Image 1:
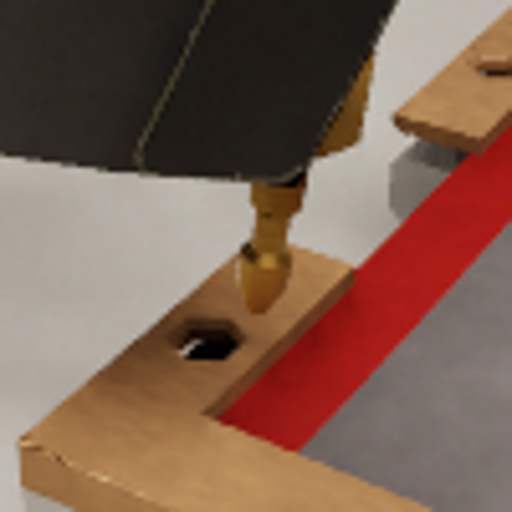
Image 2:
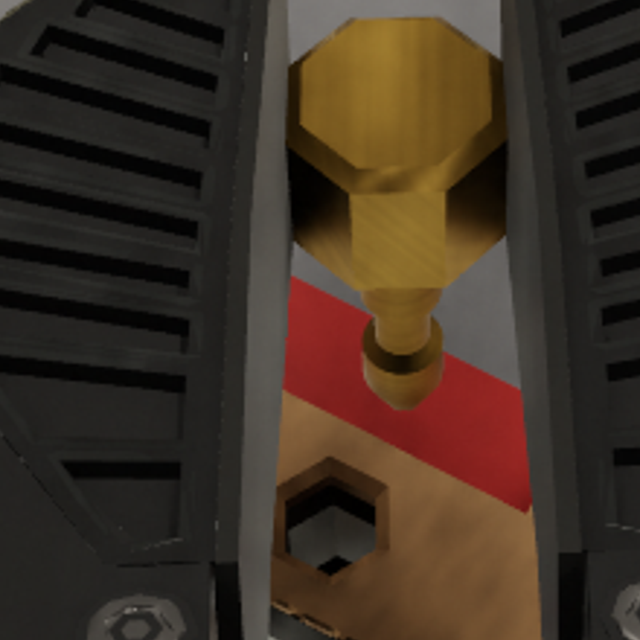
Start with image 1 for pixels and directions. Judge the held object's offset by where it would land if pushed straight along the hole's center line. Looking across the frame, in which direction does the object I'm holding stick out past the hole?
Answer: To the right.
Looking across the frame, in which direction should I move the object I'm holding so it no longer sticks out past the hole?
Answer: To the left.
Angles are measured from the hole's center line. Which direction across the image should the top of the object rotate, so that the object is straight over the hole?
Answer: Left
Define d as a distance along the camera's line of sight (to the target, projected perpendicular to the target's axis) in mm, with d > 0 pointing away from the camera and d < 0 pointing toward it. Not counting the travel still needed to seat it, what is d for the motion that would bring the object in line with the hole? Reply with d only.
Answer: 6.1
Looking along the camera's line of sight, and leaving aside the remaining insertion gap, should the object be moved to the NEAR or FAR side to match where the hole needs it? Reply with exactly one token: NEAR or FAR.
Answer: FAR
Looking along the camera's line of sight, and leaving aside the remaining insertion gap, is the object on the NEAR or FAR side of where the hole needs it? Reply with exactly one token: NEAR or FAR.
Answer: NEAR
